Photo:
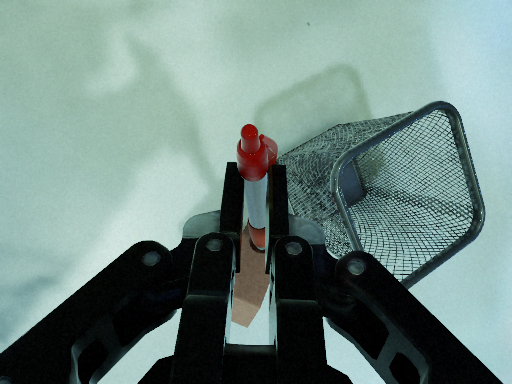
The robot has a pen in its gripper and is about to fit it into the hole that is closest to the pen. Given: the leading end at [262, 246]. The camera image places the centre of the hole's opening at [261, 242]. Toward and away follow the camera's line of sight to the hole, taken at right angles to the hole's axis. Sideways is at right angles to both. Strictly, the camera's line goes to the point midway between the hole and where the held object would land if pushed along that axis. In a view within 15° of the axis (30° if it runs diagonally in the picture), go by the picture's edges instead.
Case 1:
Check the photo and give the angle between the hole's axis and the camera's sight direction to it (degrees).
26.8 degrees
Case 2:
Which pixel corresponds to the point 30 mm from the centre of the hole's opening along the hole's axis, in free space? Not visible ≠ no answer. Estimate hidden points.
[271, 219]
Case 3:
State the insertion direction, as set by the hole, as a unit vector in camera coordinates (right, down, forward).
[-0.18, 0.51, 0.84]
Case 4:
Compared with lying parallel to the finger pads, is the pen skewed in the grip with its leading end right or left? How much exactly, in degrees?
Right, 3.9 degrees
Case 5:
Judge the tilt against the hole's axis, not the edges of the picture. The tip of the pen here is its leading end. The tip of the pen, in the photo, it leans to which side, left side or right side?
right
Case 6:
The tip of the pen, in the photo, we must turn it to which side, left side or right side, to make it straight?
left
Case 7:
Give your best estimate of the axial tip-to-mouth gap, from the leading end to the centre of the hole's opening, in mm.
1.9 mm
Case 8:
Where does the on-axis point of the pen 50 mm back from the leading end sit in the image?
[259, 222]
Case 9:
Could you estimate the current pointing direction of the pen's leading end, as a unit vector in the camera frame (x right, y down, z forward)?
[0.04, 0.36, 0.93]
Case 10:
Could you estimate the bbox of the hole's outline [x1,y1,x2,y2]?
[249, 231, 273, 253]
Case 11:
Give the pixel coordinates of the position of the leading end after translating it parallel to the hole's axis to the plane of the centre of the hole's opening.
[261, 247]
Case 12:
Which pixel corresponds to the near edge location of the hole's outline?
[256, 252]
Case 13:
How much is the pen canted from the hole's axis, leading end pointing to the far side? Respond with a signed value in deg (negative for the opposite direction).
14.1
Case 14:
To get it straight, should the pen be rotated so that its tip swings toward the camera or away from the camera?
Toward the camera
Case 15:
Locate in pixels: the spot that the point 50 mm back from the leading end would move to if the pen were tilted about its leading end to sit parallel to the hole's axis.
[280, 207]
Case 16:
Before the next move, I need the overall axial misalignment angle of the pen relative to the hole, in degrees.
15.9 degrees
